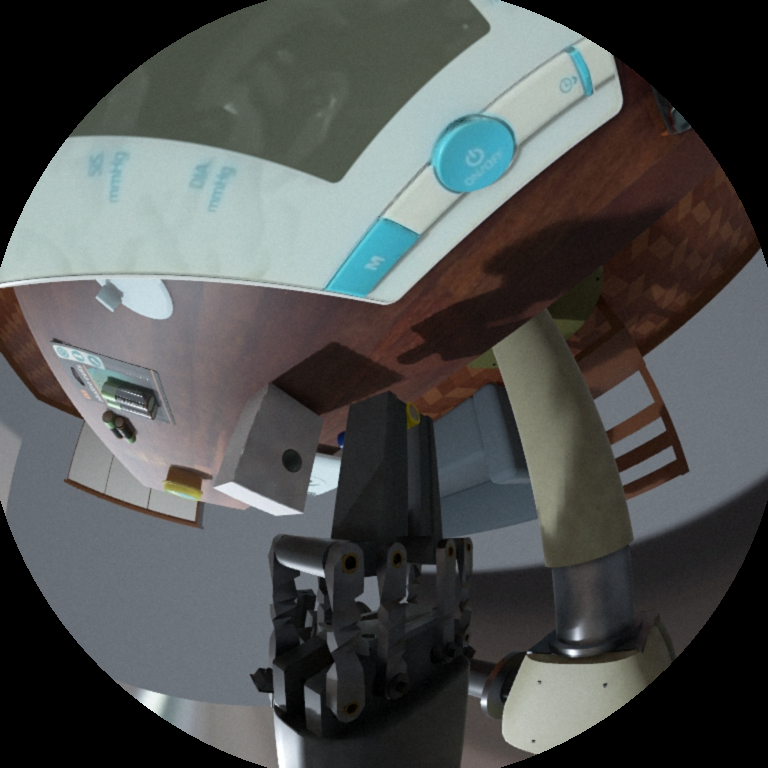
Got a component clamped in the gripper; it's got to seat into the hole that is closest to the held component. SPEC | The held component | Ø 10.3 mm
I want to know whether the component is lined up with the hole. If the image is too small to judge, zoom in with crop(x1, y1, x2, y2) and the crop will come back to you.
crop(260, 390, 380, 510)
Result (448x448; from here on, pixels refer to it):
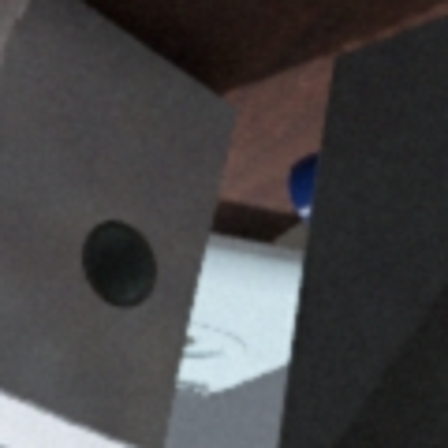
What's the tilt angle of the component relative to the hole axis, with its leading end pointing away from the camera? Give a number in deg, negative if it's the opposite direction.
-1
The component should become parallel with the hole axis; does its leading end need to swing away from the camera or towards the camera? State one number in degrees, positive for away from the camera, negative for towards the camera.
1
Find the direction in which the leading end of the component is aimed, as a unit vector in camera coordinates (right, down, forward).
[-0.78, 0.40, 0.49]
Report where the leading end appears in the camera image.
(306, 196)
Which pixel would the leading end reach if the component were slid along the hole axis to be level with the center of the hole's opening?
(154, 251)
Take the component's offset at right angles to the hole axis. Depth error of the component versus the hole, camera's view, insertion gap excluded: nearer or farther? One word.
farther
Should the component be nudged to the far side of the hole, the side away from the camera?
No
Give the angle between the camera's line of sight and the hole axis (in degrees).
36 deg
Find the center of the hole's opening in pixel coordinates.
(120, 264)
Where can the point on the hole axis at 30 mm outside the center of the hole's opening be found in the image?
(240, 220)
